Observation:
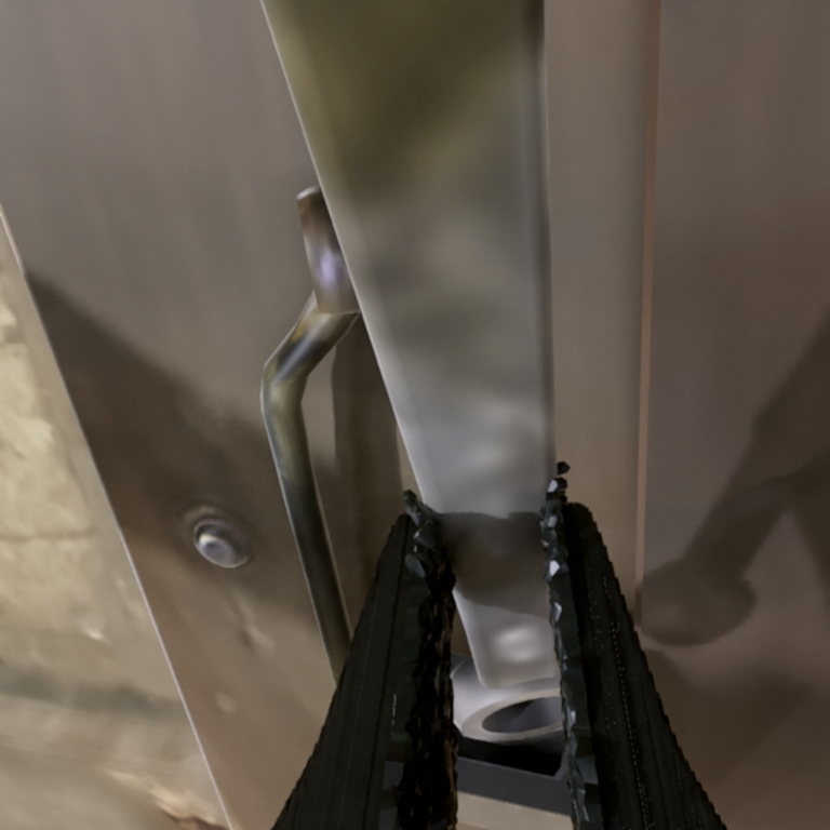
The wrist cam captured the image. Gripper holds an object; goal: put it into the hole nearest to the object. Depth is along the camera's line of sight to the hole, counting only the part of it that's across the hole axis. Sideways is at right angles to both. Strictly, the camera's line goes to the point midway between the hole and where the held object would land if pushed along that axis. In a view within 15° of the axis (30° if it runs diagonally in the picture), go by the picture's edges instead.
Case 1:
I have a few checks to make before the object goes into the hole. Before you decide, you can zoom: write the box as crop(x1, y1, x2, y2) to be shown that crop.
crop(400, 470, 760, 830)
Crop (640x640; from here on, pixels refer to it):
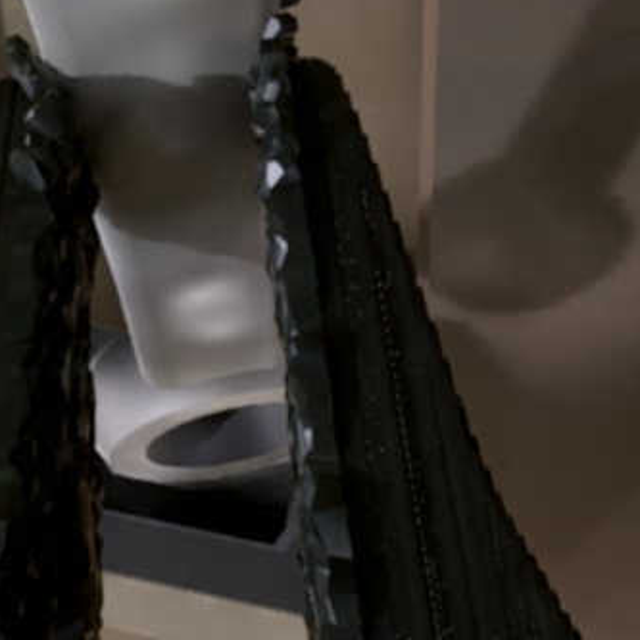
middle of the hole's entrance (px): (170, 477)
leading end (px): (230, 431)
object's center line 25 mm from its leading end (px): (214, 349)
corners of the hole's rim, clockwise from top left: (66, 412), (297, 458), (282, 547), (46, 497)
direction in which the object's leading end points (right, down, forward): [0.15, 0.55, 0.82]
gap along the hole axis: 19 mm
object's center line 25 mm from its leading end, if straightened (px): (199, 355)
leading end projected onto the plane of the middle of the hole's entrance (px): (249, 477)
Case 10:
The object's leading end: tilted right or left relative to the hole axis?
left
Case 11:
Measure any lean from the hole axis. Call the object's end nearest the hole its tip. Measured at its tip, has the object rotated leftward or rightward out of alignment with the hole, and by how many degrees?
Leftward, 3°
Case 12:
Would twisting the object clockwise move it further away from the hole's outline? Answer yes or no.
No
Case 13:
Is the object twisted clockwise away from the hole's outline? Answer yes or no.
No
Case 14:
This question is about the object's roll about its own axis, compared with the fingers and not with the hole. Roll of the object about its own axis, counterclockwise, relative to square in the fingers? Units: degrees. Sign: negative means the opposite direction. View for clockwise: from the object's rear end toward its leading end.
11
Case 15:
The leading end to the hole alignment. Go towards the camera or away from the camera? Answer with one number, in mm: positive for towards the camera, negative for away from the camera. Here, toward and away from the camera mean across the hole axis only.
-4
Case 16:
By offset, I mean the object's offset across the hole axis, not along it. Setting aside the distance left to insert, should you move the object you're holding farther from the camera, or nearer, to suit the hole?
Farther
